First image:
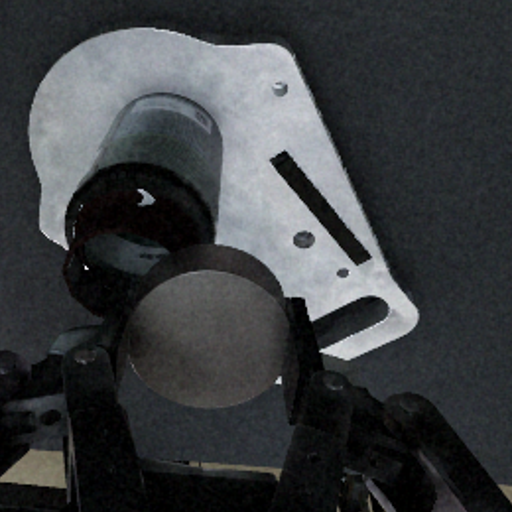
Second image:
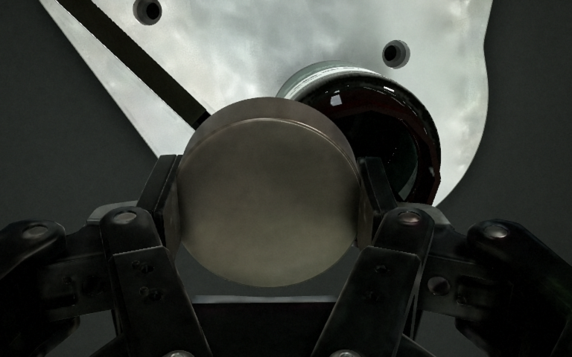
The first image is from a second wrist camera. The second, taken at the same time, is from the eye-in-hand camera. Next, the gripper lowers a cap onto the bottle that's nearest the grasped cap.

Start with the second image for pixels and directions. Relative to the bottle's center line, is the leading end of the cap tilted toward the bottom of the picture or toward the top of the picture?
Up
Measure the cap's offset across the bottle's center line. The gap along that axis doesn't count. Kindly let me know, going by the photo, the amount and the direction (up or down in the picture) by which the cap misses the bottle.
Up, 2 mm
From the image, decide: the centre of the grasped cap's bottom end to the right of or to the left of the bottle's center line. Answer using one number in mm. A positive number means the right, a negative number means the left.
-32
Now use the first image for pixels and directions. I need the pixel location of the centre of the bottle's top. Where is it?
(126, 279)
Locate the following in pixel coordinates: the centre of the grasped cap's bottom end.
(209, 311)
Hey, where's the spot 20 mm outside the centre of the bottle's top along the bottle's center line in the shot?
(114, 319)
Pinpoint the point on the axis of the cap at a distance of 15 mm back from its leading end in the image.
(209, 338)
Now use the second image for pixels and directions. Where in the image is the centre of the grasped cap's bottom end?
(268, 181)
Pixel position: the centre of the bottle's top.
(367, 178)
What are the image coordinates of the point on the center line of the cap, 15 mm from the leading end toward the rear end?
(267, 204)
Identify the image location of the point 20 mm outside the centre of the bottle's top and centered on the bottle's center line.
(377, 195)
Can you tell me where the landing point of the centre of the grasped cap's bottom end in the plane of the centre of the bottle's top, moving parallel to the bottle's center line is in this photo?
(268, 174)
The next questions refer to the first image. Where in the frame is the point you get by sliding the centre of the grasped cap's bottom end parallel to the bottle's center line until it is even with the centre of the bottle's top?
(211, 293)
